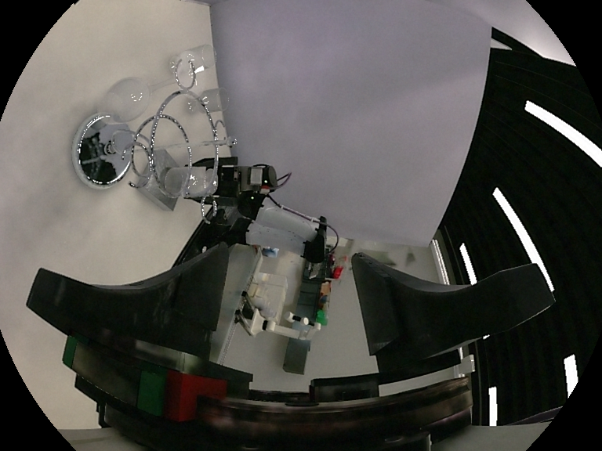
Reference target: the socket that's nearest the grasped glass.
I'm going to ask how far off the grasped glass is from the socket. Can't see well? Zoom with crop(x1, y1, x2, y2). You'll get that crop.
crop(120, 140, 220, 240)
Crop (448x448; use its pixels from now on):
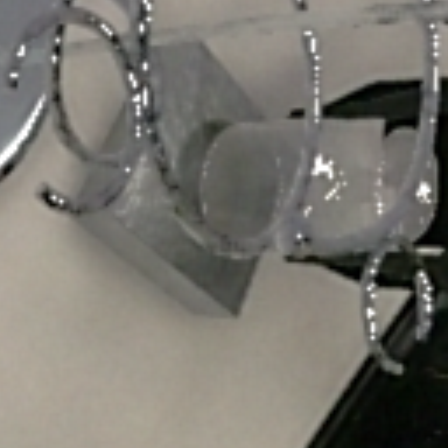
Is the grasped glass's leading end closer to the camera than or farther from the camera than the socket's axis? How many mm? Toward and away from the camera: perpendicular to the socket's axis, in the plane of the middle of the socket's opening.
Unclear from this view: somewhere between 2.0 mm closer and 11.0 mm farther. I'd look again from closer, or from another side.
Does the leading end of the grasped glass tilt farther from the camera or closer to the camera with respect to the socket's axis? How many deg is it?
farther, 1°
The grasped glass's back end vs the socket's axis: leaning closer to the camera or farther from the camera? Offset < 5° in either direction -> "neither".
neither
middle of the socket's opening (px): (217, 184)
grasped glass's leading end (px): (242, 185)
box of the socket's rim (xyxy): [172, 118, 258, 251]
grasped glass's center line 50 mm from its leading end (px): (310, 185)
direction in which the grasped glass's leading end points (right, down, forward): [-0.98, -0.09, 0.16]
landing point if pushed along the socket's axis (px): (221, 186)
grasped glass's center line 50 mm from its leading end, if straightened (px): (311, 185)
